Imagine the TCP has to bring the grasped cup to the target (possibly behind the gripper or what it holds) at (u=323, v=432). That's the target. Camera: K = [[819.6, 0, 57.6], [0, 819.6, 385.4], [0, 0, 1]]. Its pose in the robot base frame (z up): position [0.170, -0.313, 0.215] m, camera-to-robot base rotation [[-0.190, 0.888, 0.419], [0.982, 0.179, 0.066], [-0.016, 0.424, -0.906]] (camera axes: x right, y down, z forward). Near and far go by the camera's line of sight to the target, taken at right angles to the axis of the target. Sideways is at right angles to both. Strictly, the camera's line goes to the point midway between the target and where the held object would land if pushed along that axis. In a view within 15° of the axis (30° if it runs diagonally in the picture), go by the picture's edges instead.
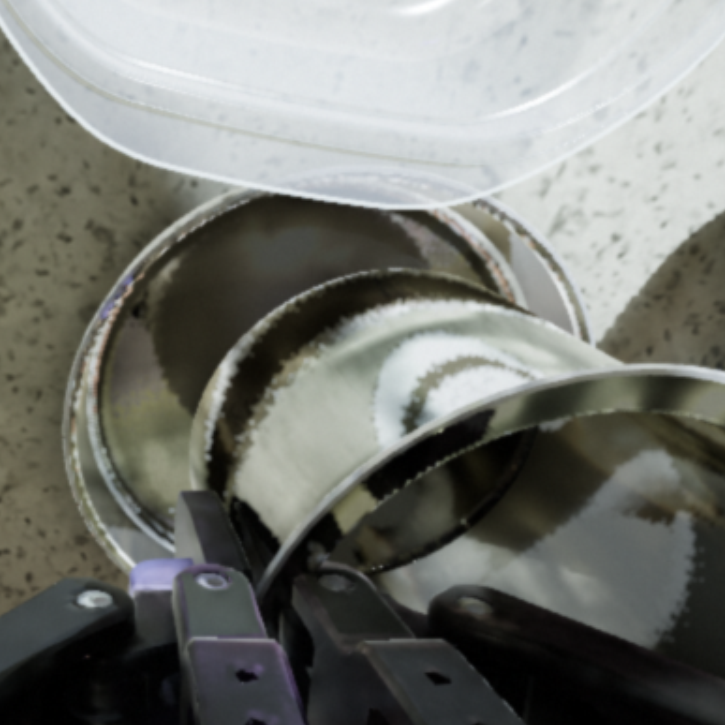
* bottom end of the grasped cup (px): (362, 433)
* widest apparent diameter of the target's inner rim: 521 px
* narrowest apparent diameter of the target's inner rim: 433 px
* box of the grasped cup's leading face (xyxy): [190, 268, 536, 572]
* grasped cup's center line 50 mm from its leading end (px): (462, 558)
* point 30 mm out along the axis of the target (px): (359, 496)
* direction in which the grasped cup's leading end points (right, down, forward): [-0.05, -0.43, 0.90]
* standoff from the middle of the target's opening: 8.3 mm
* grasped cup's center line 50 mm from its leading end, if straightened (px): (445, 558)
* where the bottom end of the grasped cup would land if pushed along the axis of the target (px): (351, 418)
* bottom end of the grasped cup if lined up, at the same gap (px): (332, 448)

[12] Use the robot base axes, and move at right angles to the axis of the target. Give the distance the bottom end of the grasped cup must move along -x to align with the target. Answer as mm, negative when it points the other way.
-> -5.4

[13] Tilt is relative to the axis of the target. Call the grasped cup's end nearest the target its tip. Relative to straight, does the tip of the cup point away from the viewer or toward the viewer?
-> toward

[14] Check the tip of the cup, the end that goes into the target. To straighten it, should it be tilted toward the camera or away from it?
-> Away from it

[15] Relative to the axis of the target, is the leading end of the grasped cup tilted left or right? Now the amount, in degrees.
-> left, 3.0°

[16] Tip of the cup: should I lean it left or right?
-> Right.

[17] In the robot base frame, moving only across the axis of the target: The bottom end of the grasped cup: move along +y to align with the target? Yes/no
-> no

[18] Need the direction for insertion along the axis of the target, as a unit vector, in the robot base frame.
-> [0.00, 0.00, -1.00]

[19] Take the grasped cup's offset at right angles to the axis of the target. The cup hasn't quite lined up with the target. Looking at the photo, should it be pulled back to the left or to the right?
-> It should be pulled back to the left.

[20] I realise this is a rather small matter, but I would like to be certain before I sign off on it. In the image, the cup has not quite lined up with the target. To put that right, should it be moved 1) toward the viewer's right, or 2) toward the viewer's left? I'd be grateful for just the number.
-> 2

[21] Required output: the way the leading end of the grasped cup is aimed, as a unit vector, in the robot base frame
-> [0.01, -0.07, -1.00]
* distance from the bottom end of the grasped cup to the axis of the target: 8.0 mm
